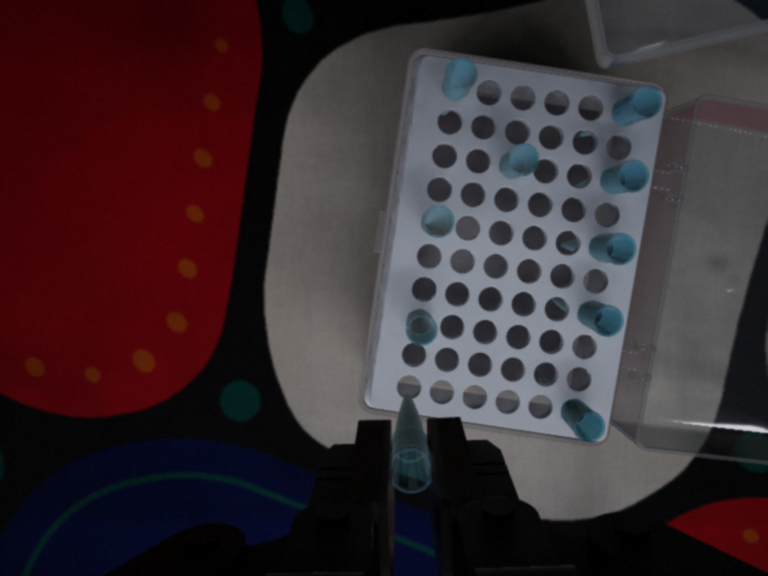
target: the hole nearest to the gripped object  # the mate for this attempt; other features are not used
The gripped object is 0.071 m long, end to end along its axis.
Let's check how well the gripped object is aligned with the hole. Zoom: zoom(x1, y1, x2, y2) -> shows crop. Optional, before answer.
zoom(350, 330, 450, 430)
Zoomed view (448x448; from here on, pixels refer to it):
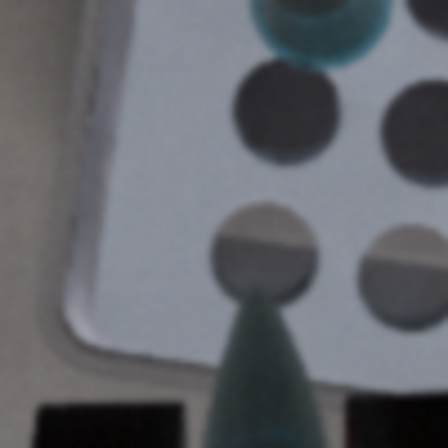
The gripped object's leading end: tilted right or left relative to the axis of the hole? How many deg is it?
1 degree right
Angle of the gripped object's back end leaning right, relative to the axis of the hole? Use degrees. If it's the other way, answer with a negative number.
-1
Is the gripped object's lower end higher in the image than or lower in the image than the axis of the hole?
Higher
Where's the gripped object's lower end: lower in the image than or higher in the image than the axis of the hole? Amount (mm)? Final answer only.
1.7 mm higher
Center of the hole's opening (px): (265, 255)
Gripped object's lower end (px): (257, 296)
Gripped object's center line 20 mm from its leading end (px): (260, 365)
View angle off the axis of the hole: 12 degrees
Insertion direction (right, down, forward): [0.01, -0.08, 1.00]
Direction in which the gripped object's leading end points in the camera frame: [0.02, -0.06, 1.00]
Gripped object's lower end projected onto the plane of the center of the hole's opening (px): (250, 231)
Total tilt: 1 degree
